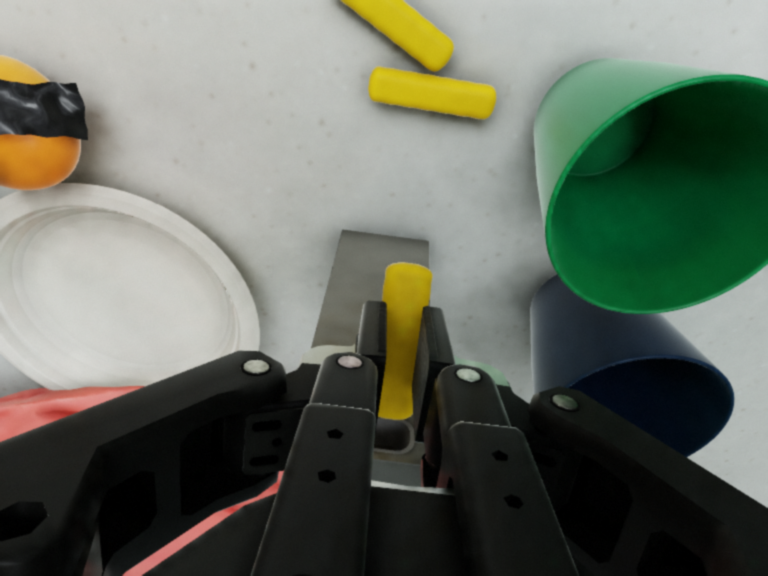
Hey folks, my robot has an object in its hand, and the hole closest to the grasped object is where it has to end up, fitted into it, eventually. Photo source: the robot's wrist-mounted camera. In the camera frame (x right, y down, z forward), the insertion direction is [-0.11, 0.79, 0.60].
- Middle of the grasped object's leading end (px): x=389, y=417
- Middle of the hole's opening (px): x=385, y=434
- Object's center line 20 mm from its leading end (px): x=398, y=350
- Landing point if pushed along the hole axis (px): x=384, y=444
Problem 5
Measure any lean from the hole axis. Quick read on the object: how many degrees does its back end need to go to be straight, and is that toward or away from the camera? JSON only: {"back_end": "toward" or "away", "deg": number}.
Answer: {"back_end": "toward", "deg": 33}
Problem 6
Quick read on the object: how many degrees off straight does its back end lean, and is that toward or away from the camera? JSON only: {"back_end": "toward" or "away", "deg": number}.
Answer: {"back_end": "away", "deg": 33}
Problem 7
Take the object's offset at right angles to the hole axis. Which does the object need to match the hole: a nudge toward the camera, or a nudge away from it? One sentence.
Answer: It needs a nudge away from the camera.
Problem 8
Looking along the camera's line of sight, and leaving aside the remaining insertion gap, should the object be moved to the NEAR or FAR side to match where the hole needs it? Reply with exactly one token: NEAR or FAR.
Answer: FAR
